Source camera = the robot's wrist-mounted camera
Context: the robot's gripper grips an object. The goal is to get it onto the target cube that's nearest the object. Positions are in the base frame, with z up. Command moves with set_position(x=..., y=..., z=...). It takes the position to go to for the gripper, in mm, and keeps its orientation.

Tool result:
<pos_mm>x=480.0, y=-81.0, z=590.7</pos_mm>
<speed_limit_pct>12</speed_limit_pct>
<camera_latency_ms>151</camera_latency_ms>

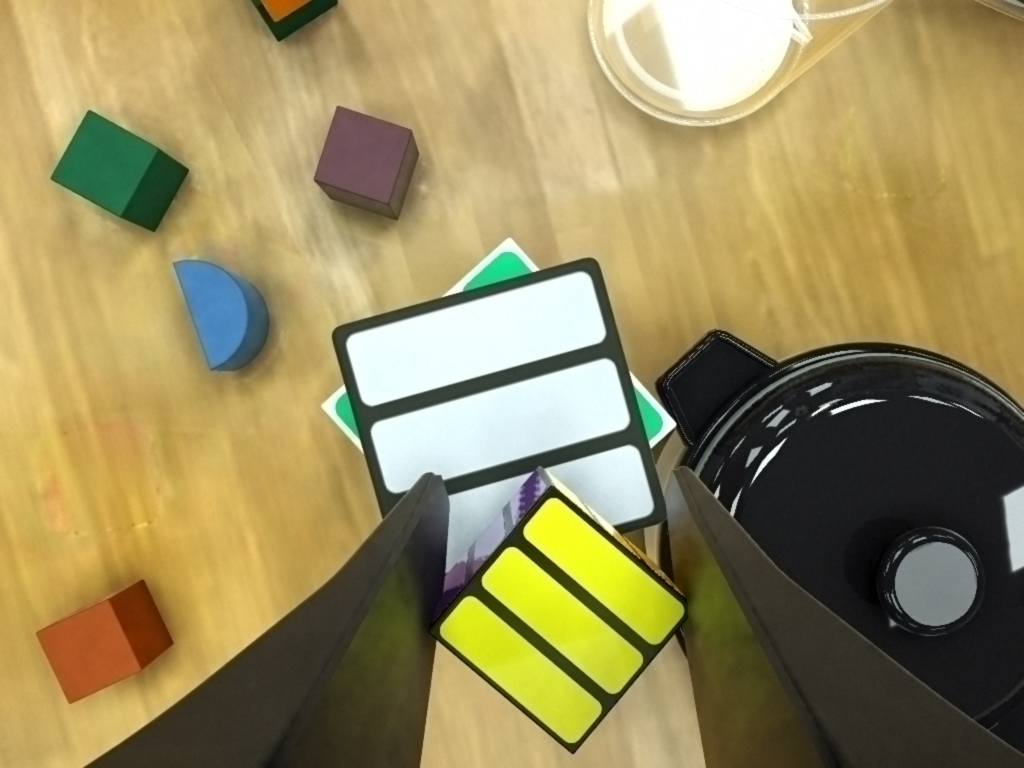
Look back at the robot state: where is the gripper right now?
x=480.0, y=-81.0, z=590.7
